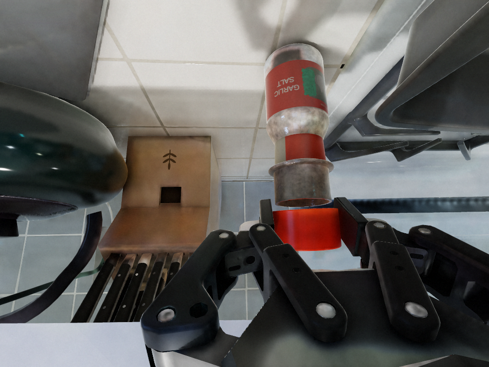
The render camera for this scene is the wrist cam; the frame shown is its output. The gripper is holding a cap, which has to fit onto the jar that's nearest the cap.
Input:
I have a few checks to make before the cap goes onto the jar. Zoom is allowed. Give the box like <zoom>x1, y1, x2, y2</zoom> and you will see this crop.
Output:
<zoom>260, 160, 370, 270</zoom>
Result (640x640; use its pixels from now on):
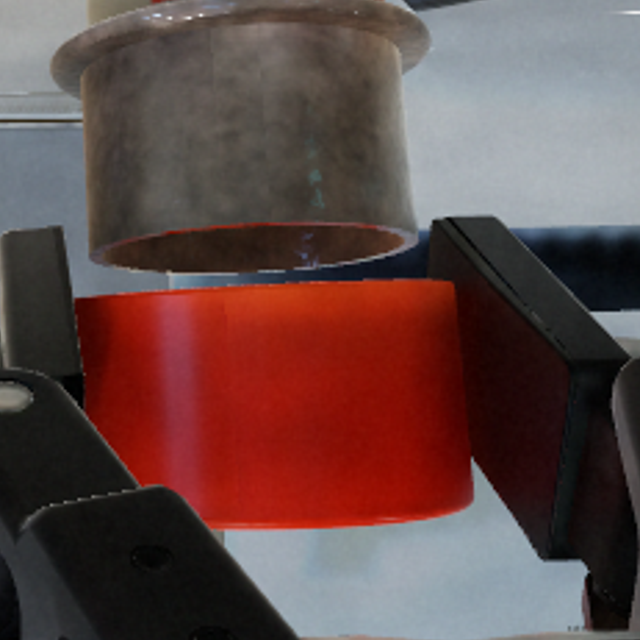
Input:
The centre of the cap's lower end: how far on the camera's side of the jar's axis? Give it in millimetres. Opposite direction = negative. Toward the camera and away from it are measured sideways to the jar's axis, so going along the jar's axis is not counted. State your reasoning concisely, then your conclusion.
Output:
Leading end at [252, 291], jar at [250, 251]
Gap along the axis ≈ 5.5 mm
Pushed straight on, it lands at [249, 243]
Its miss has a component of 7.9 px nearer to the camera
Scale that way ≈ 1.35 px/mm
Offset = 7.9 / 1.35 = 5.9 mm
Answer: 5.9
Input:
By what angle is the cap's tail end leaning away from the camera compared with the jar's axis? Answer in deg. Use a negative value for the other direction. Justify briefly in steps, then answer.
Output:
If it were straight, the cap would be seen about 83° from end-on
It's seen about 88° from end-on
Its tail end leans 88 - 83 = 5° further from the camera, so its leading end points nearer to the camera
Answer: 5
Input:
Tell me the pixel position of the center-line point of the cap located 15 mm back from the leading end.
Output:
[263, 428]
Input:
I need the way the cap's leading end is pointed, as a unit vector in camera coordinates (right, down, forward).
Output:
[-0.04, -0.99, 0.15]
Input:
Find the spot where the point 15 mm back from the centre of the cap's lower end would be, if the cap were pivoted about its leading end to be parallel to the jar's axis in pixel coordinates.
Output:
[262, 428]
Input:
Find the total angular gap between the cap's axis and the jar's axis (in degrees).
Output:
5
